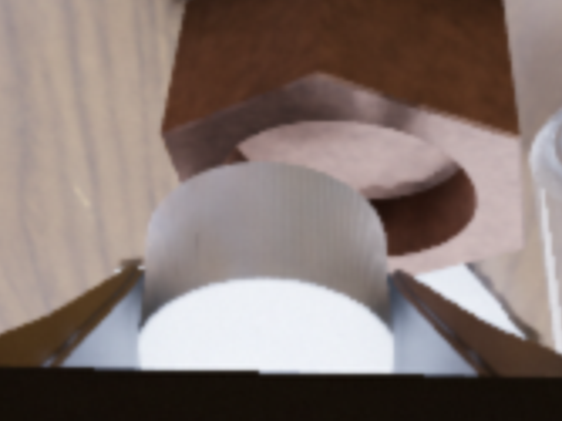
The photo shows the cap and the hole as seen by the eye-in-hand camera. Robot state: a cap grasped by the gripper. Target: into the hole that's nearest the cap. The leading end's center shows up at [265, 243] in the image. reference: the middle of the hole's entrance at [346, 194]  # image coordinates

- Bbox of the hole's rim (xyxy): [220, 121, 477, 258]
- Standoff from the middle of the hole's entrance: 12 mm
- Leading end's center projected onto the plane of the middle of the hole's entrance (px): [272, 168]
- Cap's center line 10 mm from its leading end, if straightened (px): [258, 314]
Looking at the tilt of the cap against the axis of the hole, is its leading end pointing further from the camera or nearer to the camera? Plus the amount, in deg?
9.8 degrees further
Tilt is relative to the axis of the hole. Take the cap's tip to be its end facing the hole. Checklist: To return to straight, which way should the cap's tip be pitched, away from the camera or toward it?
The tip should be pitched 9.8° toward the camera.
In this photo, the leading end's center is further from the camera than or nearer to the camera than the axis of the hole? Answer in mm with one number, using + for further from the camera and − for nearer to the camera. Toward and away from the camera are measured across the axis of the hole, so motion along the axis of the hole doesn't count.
-6
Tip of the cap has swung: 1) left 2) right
1
